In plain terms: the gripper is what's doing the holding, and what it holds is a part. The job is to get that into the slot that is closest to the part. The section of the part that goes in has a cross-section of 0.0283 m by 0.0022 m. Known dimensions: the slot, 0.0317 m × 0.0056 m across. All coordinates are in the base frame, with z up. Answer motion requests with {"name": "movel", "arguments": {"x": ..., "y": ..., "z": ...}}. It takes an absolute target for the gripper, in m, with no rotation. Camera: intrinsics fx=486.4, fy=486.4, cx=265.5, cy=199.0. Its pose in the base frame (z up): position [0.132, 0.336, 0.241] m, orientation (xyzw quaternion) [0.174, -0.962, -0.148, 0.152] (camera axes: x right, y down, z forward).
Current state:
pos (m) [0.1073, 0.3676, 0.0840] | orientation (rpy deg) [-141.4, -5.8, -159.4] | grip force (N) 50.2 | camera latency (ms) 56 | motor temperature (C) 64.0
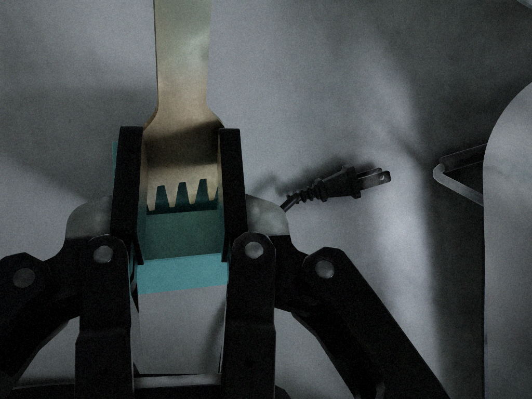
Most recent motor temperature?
64.0 C
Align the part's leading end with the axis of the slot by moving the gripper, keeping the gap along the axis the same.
{"name": "movel", "arguments": {"x": 0.1087, "y": 0.3689, "z": 0.0852}}
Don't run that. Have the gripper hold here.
{"name": "movel", "arguments": {"x": 0.1073, "y": 0.3676, "z": 0.0840}}
